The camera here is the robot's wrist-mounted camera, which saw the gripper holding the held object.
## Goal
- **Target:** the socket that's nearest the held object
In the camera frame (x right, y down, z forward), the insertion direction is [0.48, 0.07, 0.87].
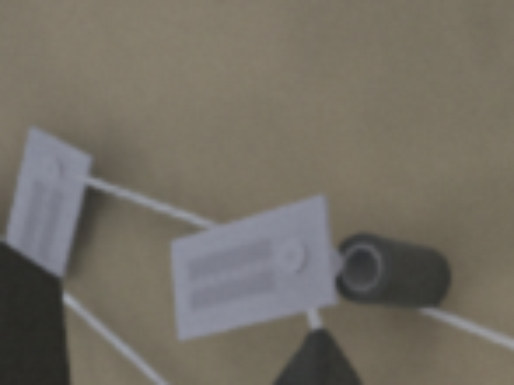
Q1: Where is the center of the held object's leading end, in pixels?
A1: [329, 263]
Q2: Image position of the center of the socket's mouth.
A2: [361, 267]
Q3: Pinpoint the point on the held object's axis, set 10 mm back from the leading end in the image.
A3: [297, 257]
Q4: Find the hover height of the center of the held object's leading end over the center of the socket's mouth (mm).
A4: 11 mm
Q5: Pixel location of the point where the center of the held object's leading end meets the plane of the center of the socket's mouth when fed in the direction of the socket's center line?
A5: [358, 268]
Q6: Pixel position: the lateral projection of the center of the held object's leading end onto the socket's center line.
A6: [331, 262]
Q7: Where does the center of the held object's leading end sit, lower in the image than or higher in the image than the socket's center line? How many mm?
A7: 0 mm
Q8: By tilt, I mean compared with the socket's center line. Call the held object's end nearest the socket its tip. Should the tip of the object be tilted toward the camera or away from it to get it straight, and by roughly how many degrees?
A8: Away from the camera, 6°
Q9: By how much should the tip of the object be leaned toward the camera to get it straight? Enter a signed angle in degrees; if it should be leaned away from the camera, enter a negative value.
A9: -6°
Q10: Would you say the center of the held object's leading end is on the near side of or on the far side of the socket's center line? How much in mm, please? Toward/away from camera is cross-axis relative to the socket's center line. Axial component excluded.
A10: 0 mm
